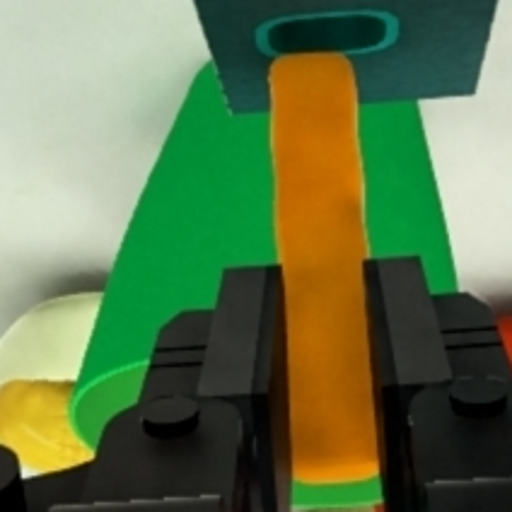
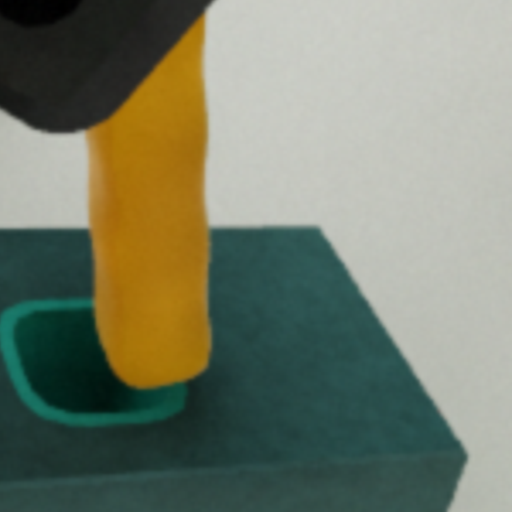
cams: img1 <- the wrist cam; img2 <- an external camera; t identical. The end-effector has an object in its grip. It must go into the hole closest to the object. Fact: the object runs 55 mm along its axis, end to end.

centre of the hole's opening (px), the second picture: [91, 358]
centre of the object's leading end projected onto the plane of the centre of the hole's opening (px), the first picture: [309, 49]
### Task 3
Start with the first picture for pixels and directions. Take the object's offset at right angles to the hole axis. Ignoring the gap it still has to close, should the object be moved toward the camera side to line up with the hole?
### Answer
Yes
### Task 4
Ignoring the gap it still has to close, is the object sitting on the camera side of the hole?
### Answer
No
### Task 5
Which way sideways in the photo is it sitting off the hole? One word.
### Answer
left
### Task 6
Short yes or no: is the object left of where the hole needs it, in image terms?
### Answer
Yes
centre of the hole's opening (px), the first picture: [327, 35]
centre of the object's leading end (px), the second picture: [153, 352]
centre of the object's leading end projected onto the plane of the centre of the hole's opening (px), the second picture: [148, 373]
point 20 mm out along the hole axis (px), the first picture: [338, 183]
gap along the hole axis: 2.5 mm
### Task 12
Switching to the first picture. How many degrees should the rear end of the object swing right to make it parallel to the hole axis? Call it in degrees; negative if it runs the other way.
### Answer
1
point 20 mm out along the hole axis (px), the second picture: [128, 173]
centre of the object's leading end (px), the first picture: [310, 66]
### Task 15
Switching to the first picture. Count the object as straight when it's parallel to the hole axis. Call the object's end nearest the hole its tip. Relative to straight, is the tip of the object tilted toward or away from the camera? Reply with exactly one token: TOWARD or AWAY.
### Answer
AWAY
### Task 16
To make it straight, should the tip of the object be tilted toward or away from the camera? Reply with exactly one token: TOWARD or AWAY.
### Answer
TOWARD
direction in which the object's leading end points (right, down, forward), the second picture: [-0.02, 0.80, 0.60]
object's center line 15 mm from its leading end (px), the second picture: [148, 218]
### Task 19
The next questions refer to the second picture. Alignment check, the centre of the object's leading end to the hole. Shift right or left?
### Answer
left
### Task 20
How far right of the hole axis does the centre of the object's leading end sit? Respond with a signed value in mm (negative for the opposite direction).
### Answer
5.4
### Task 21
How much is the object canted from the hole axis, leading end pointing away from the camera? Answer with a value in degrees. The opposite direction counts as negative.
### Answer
5
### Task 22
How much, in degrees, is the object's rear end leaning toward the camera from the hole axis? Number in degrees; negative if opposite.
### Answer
5
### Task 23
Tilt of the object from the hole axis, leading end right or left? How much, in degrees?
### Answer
11° right
